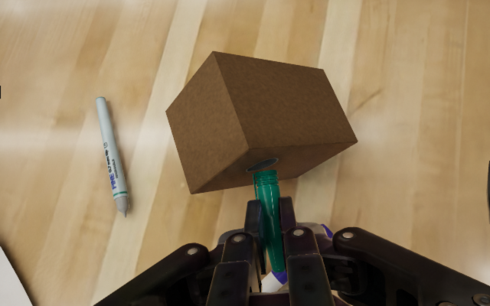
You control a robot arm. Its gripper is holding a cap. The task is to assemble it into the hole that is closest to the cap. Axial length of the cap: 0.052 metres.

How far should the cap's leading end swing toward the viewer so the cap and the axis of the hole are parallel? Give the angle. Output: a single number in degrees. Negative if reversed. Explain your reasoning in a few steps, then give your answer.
If it were straight, the cap would be seen about 77° from end-on
It's seen about 85° from end-on
Its rear end leans 85 - 77 = 8° away from the viewer, so its leading end points toward the viewer
Answer: -8

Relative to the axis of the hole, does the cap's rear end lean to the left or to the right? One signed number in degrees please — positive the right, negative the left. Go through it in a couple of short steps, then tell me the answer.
Leading end at [264, 171]
50 mm back along its center line: [278, 267]
If it were straight, that would be at [299, 264]
The difference has a component of 21.4 px to the left
At about 1.99 px/mm, that's 21.4 / 1.99 = 10.8 mm
Its rear end leans asin(10.8 / 50) = 12° that way, so its leading end points to the right
Answer: -12
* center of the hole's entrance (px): [262, 165]
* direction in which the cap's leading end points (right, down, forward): [-0.14, -0.98, 0.14]
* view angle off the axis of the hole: 75°
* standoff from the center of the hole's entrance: 3.8 mm
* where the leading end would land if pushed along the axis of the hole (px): [262, 165]
